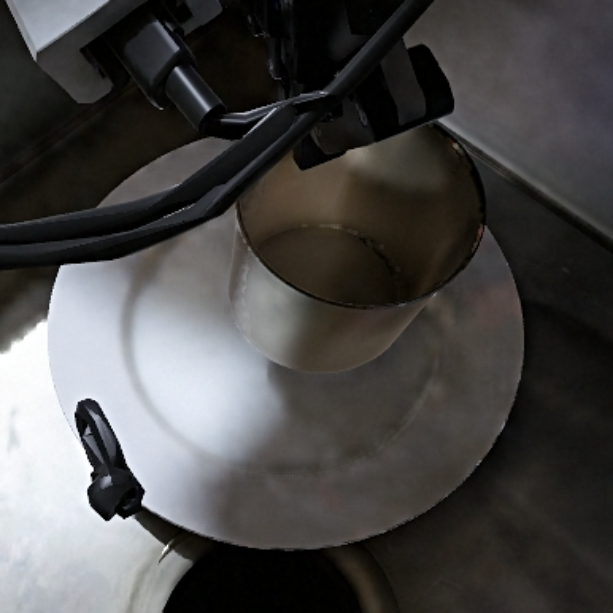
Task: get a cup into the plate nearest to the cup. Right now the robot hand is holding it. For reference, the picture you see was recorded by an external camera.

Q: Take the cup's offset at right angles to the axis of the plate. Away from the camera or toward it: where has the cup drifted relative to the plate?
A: Away from it

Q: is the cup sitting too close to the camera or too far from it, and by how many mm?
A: too far from the camera, 2.6 mm

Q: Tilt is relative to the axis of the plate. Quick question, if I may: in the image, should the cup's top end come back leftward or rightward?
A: It should come back 7° leftward.

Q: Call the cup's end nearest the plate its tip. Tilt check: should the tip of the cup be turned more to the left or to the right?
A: right

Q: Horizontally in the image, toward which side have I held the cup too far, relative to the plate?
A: The right.

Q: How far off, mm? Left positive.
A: -13.2 mm
